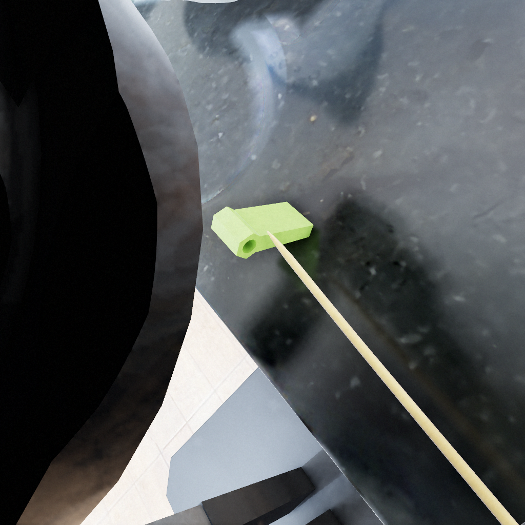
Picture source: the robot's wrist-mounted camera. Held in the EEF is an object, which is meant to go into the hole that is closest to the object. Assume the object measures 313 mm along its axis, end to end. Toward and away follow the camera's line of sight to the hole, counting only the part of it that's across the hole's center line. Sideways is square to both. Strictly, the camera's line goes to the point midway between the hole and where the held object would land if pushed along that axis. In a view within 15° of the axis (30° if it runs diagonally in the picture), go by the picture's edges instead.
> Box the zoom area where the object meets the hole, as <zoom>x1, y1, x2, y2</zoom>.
<zoom>210, 170, 310, 270</zoom>
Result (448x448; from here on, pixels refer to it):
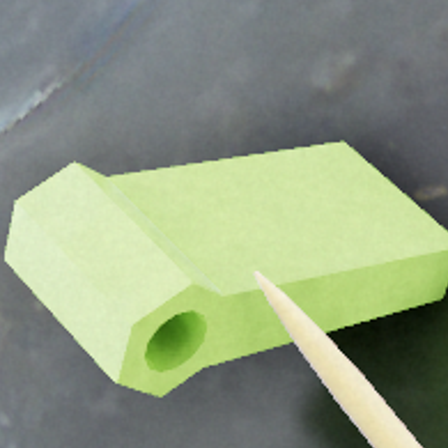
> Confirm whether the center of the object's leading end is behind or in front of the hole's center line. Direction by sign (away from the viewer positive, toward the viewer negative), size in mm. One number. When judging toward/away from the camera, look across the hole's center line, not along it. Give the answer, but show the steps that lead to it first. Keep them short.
Leading end at (255, 273), hole at (176, 341)
Gap along the axis ≈ 6.5 mm
Pushed straight in, it lands at (225, 243)
Its miss has a component of 35.4 px toward the viewer
Scale that way ≈ 4.72 px/mm
Offset = 35.4 / 4.72 = 7.5 mm
So: -7.5
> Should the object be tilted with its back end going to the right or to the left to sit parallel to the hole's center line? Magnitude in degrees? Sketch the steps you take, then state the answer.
Leading end at (255, 273)
20 mm back along its center line: (342, 377)
If it were straight, that would be at (356, 371)
The difference has a component of 13.7 px to the left
At about 8.67 px/mm, that's 13.7 / 8.67 = 1.6 mm
Its back end leans asin(1.6 / 20) = 5° that way, so its leading end points to the right
So: 5 degrees right
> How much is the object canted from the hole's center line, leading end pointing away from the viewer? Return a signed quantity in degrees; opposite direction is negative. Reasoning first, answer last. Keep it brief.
If it were straight, the object would be seen about 55° from end-on
It's seen about 51° from end-on
Its back end leans 55 - 51 = 4° toward the viewer, so its leading end points away from the viewer
So: 4
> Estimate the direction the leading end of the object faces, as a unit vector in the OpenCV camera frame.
[-0.49, -0.64, 0.58]
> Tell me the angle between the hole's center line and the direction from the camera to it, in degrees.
54
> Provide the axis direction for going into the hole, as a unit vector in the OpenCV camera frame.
[-0.58, -0.61, 0.54]
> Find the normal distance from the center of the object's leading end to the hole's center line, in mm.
15.0
